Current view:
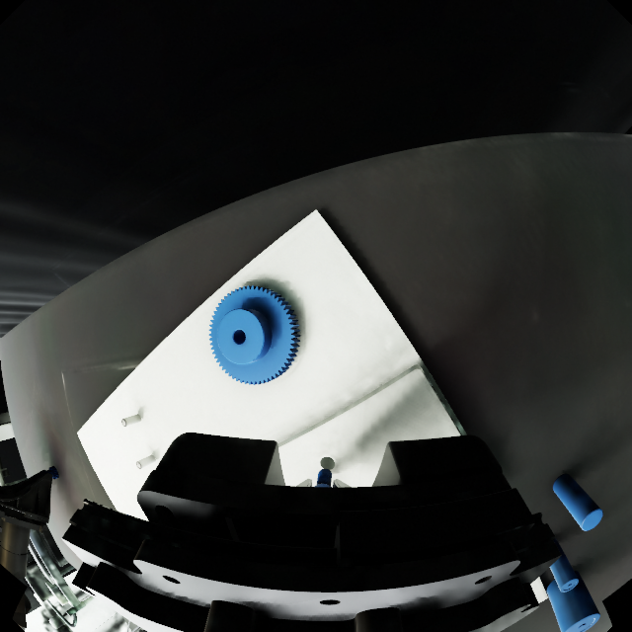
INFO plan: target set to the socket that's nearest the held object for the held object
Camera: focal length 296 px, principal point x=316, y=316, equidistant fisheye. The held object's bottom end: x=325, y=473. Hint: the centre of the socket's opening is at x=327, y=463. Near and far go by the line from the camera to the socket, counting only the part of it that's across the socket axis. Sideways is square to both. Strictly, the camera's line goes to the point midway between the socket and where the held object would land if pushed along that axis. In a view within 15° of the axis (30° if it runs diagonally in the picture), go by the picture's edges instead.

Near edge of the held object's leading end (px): x=327, y=468
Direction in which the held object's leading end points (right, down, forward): [0.08, -0.01, 1.00]
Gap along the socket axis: 3.5 mm
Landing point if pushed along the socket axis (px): x=326, y=471

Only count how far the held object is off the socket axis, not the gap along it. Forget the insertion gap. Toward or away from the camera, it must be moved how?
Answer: Toward the camera

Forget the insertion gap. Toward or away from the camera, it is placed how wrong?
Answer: Too far away from the camera

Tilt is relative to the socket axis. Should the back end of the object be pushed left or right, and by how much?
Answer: Left, 12°
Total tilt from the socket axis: 12 degrees
